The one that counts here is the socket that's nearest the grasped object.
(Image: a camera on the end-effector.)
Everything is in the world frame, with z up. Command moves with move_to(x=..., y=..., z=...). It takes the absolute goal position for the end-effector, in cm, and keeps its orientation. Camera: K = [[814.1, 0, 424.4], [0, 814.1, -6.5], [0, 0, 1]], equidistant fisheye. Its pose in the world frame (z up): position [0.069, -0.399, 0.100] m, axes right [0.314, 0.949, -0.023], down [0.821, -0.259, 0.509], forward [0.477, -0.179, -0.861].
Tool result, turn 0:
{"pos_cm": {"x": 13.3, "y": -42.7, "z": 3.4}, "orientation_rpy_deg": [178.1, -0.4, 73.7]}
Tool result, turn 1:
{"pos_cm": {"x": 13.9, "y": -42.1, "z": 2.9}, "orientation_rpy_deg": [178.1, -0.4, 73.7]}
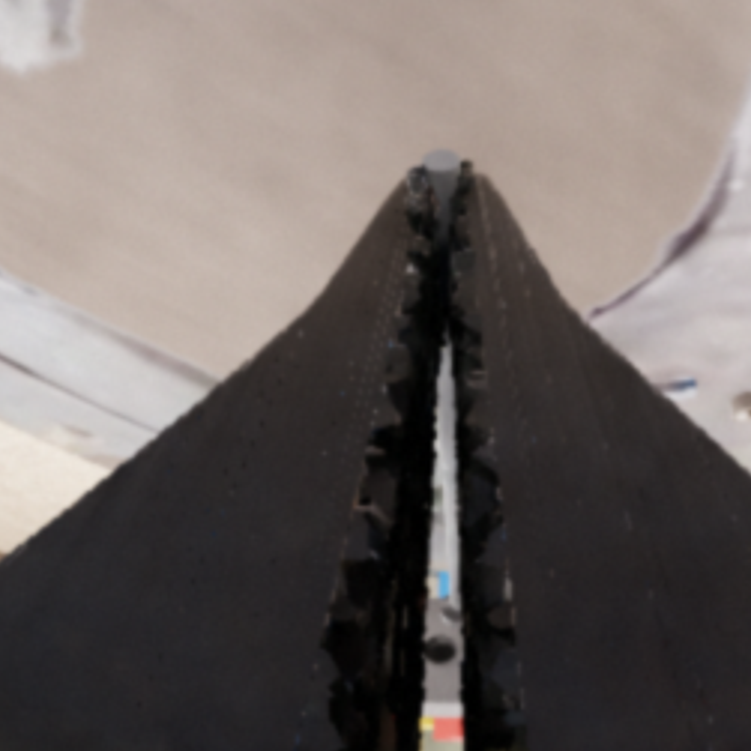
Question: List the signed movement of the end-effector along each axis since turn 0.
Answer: {"x": 0.6, "y": 0.6, "z": -0.5}

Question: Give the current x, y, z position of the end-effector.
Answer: {"x": 13.9, "y": -42.1, "z": 2.9}

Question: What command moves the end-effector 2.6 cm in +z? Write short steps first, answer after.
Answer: Now at {"x": 13.9, "y": -42.1, "z": 2.9}
Move by {"x": 0.0, "y": 0.0, "z": 2.6}
x: 13.9 + 0.0 = 13.9
y: -42.1 + 0.0 = -42.1
z: 2.9 + 2.6 = 5.5
=> move_to(x=13.9, y=-42.1, z=5.5)
